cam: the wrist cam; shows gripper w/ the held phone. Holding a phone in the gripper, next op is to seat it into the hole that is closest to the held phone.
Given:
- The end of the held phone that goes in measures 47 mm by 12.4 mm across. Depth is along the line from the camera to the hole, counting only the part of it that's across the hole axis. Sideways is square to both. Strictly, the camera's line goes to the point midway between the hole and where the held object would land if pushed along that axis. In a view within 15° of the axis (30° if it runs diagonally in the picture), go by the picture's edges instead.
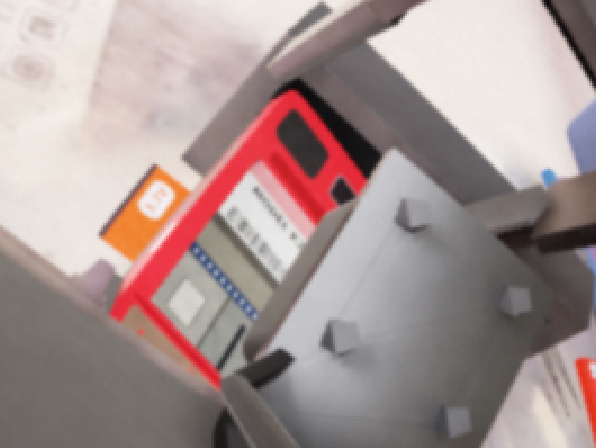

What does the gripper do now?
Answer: Roll the phone 12 deg anticlockwise, as seen from its tail end. Shift the phone 2.3 mm to the right and 4.3 mm toward the viewer. Then guide it straight in.
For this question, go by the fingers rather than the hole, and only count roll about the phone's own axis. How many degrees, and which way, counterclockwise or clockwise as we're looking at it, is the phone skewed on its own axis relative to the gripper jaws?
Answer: 13 degrees clockwise
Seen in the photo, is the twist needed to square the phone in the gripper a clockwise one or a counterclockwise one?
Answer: It's a counterclockwise twist.
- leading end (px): (323, 150)
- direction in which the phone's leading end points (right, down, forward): [0.36, -0.66, 0.66]
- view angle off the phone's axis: 38 deg
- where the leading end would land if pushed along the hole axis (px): (325, 147)
